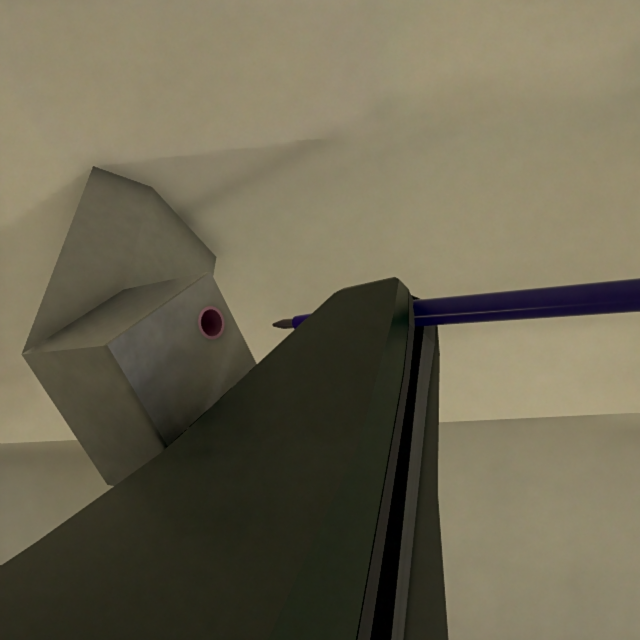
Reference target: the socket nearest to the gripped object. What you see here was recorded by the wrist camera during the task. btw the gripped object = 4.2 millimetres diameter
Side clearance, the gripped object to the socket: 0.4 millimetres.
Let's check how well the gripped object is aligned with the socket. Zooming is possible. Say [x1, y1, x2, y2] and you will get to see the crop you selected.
[180, 240, 360, 420]
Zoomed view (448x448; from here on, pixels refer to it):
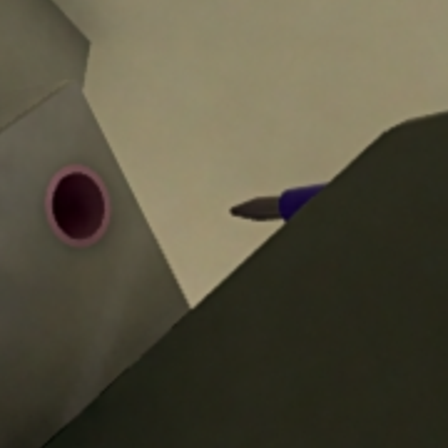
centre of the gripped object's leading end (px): (233, 211)
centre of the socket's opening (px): (78, 206)
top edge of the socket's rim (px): (74, 172)
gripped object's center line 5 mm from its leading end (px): (285, 207)
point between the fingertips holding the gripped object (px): (426, 173)
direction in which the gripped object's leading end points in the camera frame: [-0.79, 0.07, 0.62]
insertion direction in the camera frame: [-0.76, 0.08, 0.64]
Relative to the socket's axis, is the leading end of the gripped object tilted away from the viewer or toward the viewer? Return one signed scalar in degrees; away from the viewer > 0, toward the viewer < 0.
-2
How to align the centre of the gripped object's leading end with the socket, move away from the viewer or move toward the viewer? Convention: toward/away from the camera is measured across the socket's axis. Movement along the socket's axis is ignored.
toward
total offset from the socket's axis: 6.6 mm
